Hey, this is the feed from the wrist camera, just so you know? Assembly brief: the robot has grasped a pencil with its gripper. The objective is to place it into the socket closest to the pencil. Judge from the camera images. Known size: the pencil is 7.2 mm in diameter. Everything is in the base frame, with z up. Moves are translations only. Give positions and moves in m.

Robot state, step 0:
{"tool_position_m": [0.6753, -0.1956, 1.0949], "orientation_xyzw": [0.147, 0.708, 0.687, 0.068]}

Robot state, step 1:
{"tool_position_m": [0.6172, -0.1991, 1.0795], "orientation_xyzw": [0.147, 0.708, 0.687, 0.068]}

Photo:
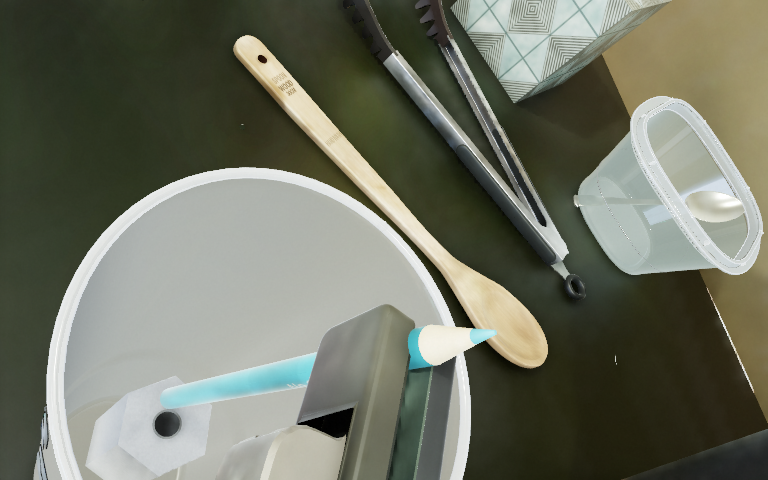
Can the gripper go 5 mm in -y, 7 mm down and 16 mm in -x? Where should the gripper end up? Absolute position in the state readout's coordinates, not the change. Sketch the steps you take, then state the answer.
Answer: Now at [0.6172, -0.1991, 1.0795]
Move by [-0.0160, -0.0050, -0.0070]
x: 0.6172 - 0.0160 = 0.6012
y: -0.1991 - 0.0050 = -0.2041
z: 1.0795 - 0.0070 = 1.0725
Answer: [0.6012, -0.2041, 1.0725]

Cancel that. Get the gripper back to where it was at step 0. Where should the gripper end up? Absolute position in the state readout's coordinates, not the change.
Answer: [0.6753, -0.1956, 1.0949]

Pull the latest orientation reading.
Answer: [0.147, 0.708, 0.687, 0.068]
